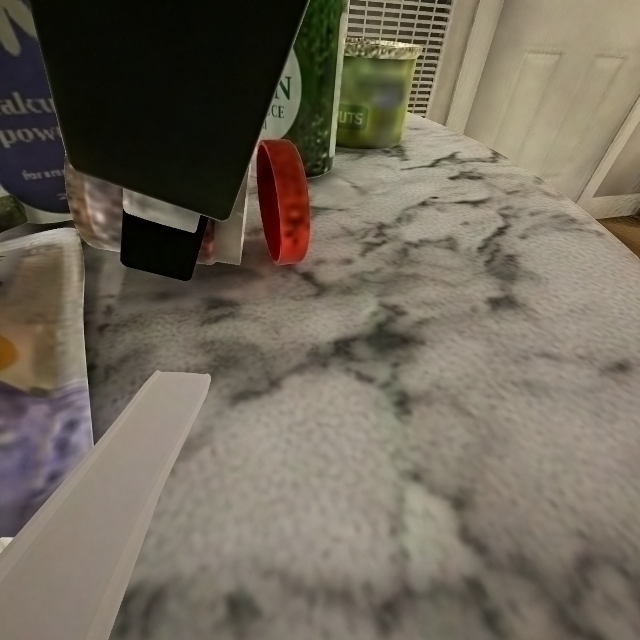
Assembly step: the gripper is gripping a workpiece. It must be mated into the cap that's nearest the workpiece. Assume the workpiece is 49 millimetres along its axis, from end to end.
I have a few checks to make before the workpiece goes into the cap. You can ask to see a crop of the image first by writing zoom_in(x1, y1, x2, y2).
zoom_in(50, 110, 300, 360)
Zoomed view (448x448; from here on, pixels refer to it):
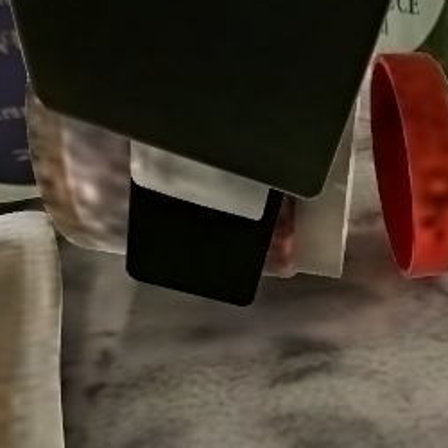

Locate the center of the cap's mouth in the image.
(390, 173)

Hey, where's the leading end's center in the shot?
(350, 180)

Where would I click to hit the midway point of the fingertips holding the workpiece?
(217, 213)

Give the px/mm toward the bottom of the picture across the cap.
5.1

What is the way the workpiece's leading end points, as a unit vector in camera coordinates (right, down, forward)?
[0.97, 0.11, 0.23]

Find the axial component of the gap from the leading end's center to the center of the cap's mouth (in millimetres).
8.3

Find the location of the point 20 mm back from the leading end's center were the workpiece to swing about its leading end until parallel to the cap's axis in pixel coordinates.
(248, 189)

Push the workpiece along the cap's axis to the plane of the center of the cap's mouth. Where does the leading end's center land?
(390, 176)

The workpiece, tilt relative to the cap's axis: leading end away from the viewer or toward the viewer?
Toward

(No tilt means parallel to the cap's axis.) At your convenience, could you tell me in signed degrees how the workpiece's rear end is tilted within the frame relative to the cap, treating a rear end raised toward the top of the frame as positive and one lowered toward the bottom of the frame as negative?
+15°

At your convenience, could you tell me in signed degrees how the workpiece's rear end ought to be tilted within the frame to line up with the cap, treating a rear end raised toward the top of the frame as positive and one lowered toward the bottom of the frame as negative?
-15°

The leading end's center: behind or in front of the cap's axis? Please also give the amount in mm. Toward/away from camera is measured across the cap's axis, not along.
Can't tell exactly from this view: somewhere between 6.0 mm in front and 4.0 mm behind. I'd look again from closer, or from another side.
